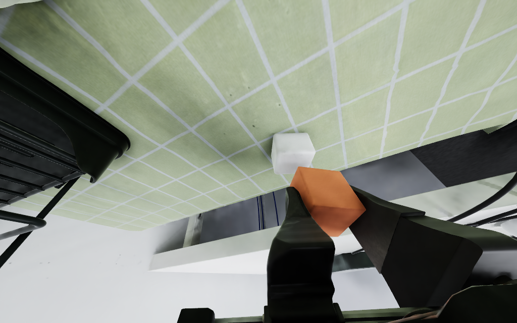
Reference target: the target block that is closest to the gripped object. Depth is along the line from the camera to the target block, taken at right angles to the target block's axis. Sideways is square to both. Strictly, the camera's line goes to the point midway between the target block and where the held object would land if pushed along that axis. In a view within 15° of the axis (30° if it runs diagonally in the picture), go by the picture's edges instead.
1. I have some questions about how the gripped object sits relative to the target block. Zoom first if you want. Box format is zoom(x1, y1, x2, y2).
zoom(250, 140, 380, 270)
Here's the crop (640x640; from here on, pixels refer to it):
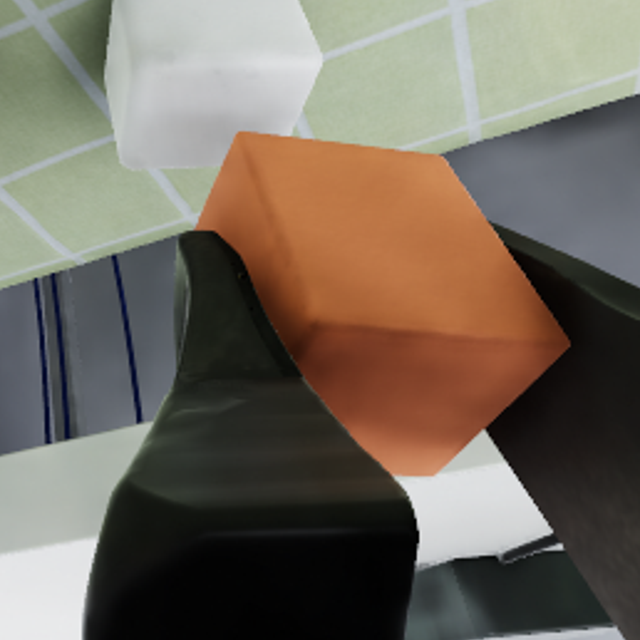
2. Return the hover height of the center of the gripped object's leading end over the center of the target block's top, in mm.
20.1 mm
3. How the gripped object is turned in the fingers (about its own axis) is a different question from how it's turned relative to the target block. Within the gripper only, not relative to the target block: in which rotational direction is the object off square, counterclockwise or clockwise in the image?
Clockwise
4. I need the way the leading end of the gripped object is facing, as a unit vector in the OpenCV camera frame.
[-0.03, -0.62, 0.79]
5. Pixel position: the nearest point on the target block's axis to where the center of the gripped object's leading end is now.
[243, 216]
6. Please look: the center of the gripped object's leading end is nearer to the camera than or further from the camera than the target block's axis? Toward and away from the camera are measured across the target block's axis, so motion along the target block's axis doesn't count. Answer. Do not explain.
further
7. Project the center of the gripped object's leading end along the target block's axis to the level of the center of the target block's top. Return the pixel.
[267, 125]
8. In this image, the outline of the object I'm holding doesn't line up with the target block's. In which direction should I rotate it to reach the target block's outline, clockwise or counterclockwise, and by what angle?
Counterclockwise, 10°.
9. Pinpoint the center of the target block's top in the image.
[216, 123]
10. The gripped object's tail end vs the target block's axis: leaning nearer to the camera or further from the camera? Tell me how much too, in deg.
nearer, 12 deg
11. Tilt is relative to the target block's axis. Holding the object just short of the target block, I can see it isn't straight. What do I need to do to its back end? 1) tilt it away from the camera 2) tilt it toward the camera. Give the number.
1
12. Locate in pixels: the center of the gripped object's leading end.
[299, 216]
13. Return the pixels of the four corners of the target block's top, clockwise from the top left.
[140, 70], [327, 62], [279, 167], [122, 175]
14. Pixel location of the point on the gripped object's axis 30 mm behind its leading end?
[364, 373]
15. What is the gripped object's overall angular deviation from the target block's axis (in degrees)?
12 deg
